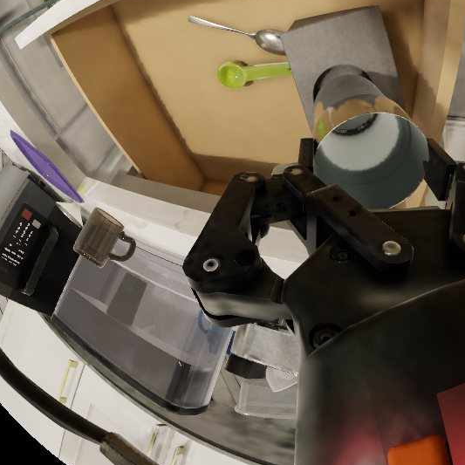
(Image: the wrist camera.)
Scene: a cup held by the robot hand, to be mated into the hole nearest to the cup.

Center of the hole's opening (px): [344, 96]
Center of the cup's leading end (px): [347, 105]
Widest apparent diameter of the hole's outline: 64 px
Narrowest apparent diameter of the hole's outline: 62 px
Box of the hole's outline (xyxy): [312, 64, 376, 126]
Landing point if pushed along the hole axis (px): [346, 99]

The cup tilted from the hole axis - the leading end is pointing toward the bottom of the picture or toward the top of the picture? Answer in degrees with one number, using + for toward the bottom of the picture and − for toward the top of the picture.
-8

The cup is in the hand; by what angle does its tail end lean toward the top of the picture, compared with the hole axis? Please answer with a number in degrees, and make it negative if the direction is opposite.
-8

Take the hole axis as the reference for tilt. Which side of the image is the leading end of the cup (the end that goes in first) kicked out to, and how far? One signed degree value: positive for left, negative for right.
6°

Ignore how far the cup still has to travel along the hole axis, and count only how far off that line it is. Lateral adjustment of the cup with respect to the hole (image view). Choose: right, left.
Left

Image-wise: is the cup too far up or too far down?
Too far down
